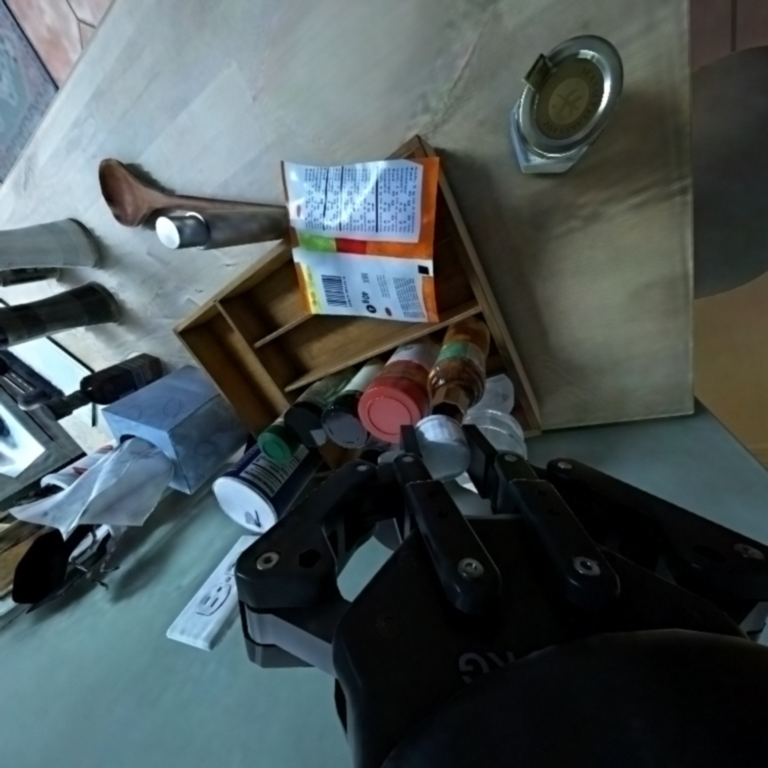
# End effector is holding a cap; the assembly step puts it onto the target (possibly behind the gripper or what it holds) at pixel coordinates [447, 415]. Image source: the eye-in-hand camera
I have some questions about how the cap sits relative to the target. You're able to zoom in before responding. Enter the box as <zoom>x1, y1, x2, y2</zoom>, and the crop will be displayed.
<zoom>380, 340, 510, 470</zoom>
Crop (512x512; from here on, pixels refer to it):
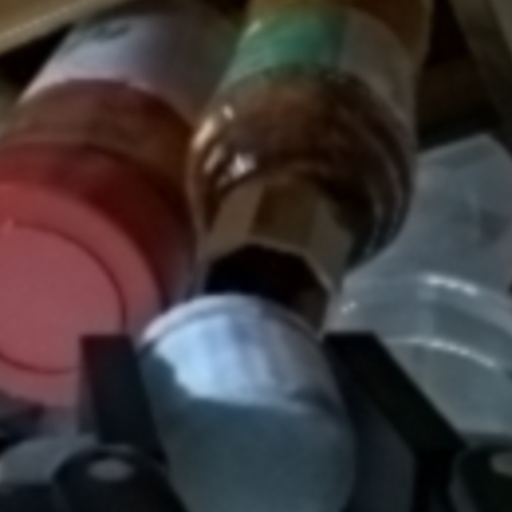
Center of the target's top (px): [264, 298]
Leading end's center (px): [222, 385]
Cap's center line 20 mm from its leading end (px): [250, 475]
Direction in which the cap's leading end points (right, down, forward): [-0.02, -0.40, 0.92]
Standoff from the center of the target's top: 30.0 mm
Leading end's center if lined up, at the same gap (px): [231, 416]
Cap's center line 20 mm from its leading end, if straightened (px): [193, 482]
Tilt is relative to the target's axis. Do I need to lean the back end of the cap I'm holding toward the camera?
No.
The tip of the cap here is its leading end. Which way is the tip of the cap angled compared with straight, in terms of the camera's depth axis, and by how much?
Away from the camera, 9°
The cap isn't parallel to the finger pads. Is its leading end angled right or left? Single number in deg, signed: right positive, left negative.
0
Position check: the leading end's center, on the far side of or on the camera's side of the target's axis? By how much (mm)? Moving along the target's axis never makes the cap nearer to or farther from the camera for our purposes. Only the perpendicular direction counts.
Camera's side, 4.9 mm
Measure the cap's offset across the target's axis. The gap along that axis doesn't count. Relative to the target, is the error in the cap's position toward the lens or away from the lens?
Toward the lens
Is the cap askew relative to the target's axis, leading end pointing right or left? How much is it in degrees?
Left, 19°
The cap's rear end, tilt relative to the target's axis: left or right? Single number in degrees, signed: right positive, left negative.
19
